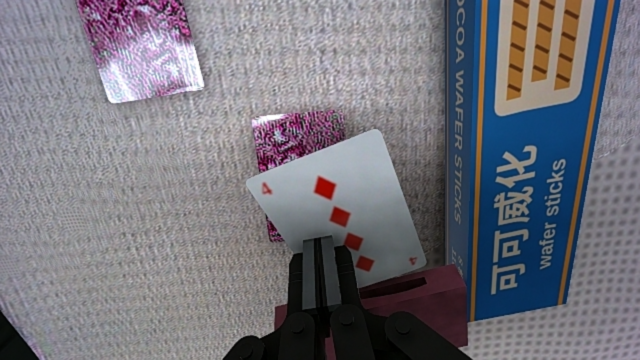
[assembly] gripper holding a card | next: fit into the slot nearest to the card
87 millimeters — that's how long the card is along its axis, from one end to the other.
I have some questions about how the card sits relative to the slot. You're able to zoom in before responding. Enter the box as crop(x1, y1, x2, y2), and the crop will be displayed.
crop(250, 80, 530, 360)
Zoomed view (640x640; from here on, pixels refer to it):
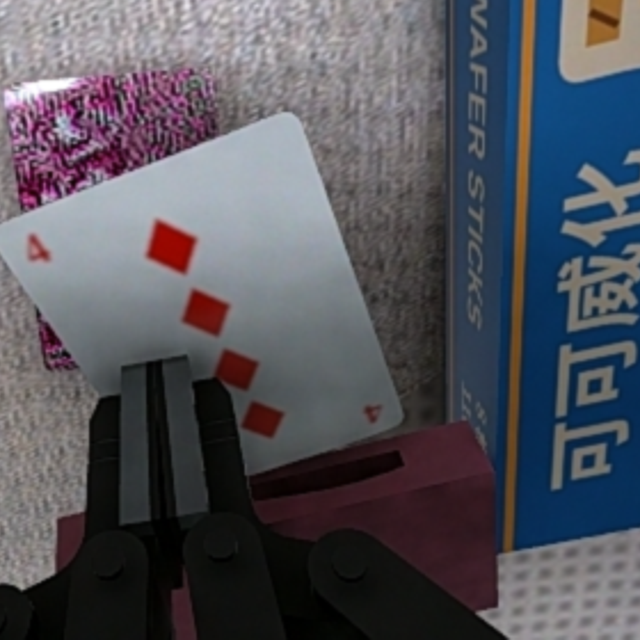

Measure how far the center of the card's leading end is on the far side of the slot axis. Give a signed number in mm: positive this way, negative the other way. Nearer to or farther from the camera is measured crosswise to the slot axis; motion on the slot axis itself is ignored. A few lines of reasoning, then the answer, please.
Leading end at [287, 462], slot at [271, 491]
Gap along the axis ≈ 5.3 mm
Pushed straight in, it lands at [291, 476]
Its miss has a component of 9.3 px to the far side
Scale that way ≈ 3.74 px/mm
Offset = 9.3 / 3.74 = 2.5 mm
Answer: 2.5

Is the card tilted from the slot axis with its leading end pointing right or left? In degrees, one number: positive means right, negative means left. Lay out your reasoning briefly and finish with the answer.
Leading end at [287, 462]
50 mm back along its center line: [210, 317]
If it were straight, that would be at [243, 308]
The difference has a component of 33.9 px left
At about 5.17 px/mm, that's 33.9 / 5.17 = 6.6 mm
Its rear end leans asin(6.6 / 50) = 8° that way, so its leading end points right
Answer: 8
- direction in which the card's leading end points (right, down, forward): [0.39, 0.73, 0.56]
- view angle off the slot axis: 34°
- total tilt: 8°
